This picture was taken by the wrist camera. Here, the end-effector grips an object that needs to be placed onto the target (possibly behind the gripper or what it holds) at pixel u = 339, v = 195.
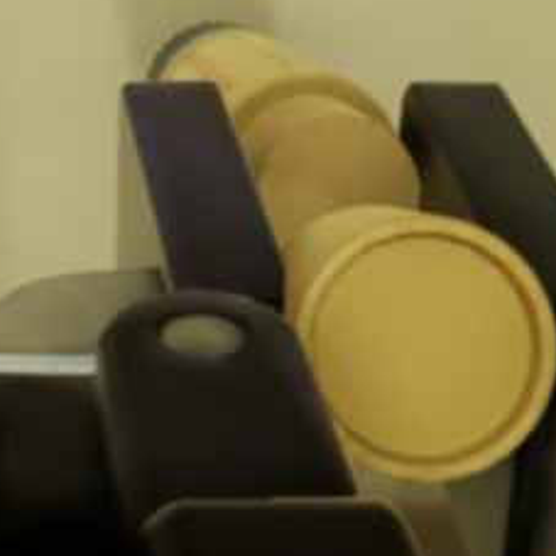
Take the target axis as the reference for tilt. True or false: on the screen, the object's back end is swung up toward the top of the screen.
True
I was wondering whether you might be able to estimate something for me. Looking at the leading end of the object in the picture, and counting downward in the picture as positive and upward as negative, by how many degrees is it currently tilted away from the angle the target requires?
+7°
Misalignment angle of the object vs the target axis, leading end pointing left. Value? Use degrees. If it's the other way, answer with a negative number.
0
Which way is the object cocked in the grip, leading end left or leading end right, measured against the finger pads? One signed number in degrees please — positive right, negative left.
0
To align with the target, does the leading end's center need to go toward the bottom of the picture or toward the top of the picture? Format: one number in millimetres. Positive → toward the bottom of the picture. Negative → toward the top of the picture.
-6
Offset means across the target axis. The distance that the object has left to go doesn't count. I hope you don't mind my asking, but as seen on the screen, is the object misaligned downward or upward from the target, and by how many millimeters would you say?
Downward, 6 mm
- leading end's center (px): (372, 324)
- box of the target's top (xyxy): [258, 114, 419, 274]
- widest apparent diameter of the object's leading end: 241 px
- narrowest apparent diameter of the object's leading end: 236 px
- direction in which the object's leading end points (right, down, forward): [-0.01, 0.05, 1.00]
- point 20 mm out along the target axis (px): (398, 244)
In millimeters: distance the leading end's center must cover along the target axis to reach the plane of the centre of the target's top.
Can't tell exactly from nearly end-on: roughly 4 to 21 mm. A side view would settle it.
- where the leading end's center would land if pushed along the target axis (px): (324, 274)
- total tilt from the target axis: 7°
